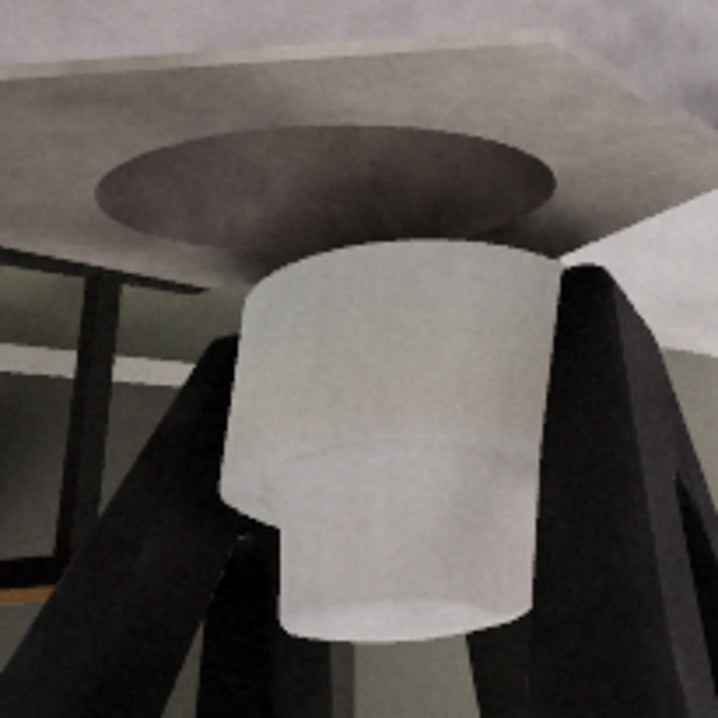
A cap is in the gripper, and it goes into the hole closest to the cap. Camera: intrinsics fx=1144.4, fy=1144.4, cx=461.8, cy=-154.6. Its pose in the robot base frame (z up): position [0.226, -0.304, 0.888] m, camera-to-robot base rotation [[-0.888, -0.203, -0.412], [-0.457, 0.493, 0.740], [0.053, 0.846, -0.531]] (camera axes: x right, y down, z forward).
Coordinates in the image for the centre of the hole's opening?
(330, 199)

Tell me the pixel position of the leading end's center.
(425, 316)

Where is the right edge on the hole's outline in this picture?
(554, 190)

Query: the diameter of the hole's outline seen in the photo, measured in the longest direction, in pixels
461 px

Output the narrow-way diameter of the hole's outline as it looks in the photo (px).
126 px

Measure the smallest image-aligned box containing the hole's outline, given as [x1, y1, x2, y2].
[94, 125, 555, 252]

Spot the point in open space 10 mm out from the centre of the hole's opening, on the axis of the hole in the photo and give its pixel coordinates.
(329, 344)

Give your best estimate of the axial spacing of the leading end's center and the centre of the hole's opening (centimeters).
0.5 cm

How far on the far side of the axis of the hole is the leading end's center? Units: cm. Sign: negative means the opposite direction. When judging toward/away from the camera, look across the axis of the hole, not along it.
2.1

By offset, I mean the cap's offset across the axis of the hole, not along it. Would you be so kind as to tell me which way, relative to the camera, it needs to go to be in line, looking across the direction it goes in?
Toward the camera

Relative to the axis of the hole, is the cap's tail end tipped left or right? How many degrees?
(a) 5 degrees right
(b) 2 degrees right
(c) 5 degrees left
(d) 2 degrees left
d

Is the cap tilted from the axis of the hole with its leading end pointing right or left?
Right

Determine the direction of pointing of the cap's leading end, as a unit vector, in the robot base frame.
[-0.11, 0.15, -0.98]

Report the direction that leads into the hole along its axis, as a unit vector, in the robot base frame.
[0.00, 0.00, -1.00]

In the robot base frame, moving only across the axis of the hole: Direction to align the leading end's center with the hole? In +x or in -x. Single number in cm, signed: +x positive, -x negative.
1.6

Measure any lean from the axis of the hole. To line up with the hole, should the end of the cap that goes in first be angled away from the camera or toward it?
toward

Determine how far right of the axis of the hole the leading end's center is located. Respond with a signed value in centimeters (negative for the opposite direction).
0.7

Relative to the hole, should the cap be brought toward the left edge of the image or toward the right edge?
It should be brought toward the left edge.

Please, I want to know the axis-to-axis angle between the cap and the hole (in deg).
11 degrees
